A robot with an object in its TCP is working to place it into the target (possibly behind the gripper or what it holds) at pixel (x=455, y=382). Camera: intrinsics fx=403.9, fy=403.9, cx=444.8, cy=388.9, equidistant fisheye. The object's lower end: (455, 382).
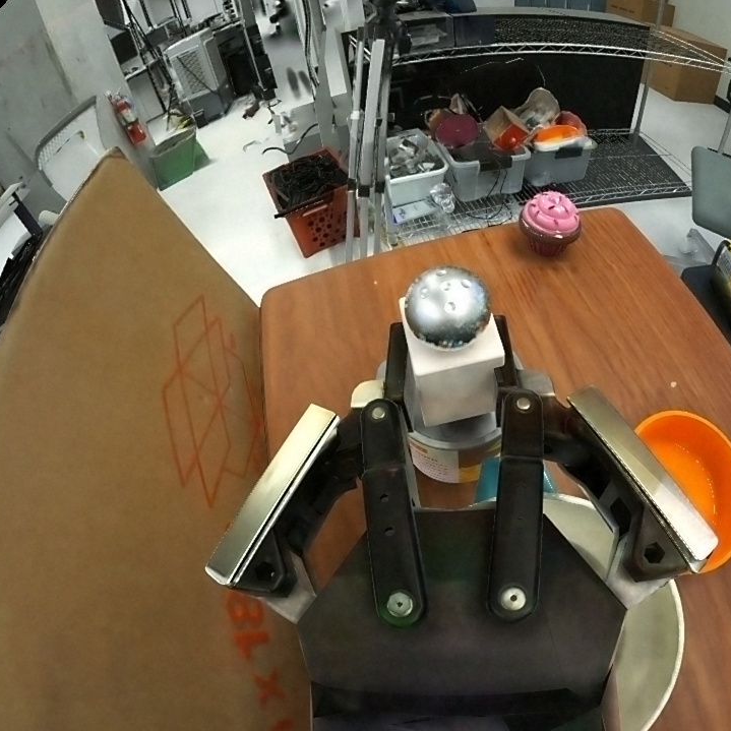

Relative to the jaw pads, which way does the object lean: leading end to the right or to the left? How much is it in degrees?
Left, 0.9 deg
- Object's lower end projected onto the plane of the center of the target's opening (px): (455, 387)
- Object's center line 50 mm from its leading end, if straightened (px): (450, 309)
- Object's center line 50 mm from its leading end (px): (450, 333)

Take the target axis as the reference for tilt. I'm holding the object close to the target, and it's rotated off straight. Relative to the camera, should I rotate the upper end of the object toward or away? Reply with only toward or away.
away

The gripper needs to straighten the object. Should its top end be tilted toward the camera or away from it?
away

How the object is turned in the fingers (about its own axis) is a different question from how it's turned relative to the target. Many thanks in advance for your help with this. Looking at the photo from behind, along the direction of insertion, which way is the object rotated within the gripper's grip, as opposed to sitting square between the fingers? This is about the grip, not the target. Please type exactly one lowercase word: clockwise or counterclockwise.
counterclockwise

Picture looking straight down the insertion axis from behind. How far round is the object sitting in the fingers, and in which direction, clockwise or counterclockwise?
10.2° counterclockwise
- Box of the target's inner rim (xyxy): [392, 331, 519, 441]
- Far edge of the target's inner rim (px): (451, 331)
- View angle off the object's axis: 19.3 deg
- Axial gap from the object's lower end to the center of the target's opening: 4.2 mm

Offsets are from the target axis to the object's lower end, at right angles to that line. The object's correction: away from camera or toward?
Away from the camera.

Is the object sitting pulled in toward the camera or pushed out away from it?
Pulled in toward the camera, 2.7 mm.
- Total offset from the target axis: 2.7 mm
